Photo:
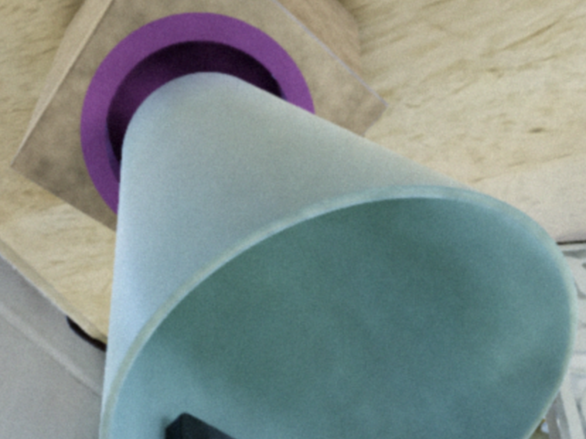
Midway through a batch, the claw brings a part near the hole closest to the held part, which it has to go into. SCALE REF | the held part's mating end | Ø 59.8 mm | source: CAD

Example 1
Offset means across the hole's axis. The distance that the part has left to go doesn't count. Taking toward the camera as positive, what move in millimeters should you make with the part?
3 mm
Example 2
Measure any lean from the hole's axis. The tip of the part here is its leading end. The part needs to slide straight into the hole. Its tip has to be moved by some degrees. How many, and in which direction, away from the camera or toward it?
3 degrees, away from the camera.
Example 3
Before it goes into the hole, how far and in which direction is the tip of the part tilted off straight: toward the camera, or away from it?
3° toward the camera
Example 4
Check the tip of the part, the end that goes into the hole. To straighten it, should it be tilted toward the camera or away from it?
Away from it
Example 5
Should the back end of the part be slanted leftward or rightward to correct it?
It should be slanted leftward.
